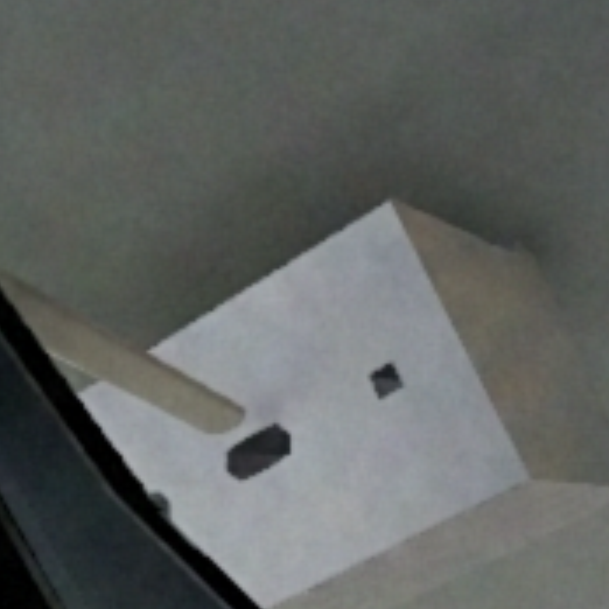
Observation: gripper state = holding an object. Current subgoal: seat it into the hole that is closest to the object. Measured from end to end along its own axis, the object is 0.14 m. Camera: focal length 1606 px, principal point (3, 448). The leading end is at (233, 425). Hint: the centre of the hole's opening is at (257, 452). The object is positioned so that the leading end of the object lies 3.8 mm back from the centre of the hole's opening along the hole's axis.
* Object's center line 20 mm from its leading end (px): (148, 378)
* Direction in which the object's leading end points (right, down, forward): [0.56, 0.24, 0.79]
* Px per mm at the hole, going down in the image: 8.6
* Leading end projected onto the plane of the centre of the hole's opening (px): (247, 427)
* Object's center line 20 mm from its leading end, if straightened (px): (146, 415)

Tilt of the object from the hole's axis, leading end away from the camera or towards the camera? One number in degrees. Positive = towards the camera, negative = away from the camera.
1.4

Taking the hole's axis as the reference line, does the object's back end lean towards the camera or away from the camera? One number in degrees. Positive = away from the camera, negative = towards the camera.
1.4

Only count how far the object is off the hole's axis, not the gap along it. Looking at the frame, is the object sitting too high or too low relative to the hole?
Too high

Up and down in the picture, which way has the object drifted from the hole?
Up

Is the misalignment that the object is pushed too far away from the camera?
Yes

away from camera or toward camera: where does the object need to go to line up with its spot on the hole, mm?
toward camera, 1.6 mm

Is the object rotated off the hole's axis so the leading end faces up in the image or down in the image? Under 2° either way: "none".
Down

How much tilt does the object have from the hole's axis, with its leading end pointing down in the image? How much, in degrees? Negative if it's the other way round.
11.2
